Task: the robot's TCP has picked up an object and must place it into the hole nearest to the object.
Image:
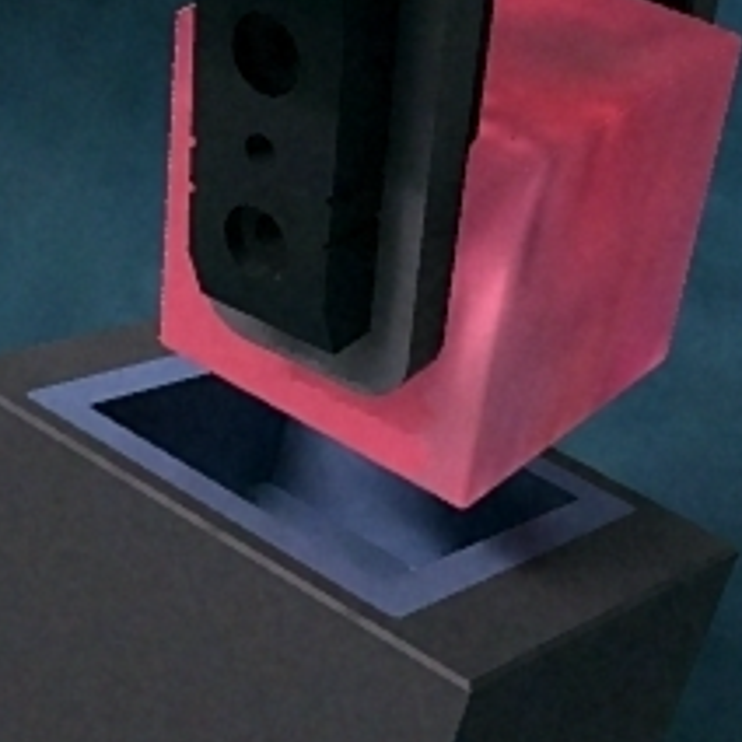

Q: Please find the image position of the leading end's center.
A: [415, 352]
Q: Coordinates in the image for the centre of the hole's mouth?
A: [339, 453]
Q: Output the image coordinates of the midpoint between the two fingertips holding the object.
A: [457, 199]
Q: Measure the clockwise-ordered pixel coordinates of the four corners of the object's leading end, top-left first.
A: [157, 345], [376, 218], [667, 359], [463, 513]
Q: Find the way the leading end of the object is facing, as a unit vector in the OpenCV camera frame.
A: [-0.08, 0.74, 0.66]
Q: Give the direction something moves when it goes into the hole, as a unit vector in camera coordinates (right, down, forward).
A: [-0.24, 0.84, 0.49]
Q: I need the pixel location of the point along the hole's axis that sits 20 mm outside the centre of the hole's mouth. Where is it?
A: [392, 269]
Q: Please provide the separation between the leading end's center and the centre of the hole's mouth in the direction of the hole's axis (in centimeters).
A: 1.34 cm
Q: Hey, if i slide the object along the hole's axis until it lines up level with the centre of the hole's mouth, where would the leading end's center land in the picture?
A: [379, 473]
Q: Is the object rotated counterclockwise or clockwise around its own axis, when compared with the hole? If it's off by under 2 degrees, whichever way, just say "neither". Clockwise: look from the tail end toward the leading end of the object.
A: neither
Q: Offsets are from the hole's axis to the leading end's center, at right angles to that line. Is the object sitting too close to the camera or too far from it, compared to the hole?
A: Too close
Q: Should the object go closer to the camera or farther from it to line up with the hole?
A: Farther
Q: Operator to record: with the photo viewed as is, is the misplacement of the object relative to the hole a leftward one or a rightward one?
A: Rightward
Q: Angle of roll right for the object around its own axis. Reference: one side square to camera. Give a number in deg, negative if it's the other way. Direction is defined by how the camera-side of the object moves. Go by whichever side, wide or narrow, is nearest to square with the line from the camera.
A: -32
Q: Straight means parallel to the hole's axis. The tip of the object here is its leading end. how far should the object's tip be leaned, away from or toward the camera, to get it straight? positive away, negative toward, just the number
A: -13°
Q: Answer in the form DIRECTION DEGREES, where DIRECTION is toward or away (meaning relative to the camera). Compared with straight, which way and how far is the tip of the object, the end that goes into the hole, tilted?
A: away 13
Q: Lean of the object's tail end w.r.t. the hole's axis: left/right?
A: Left
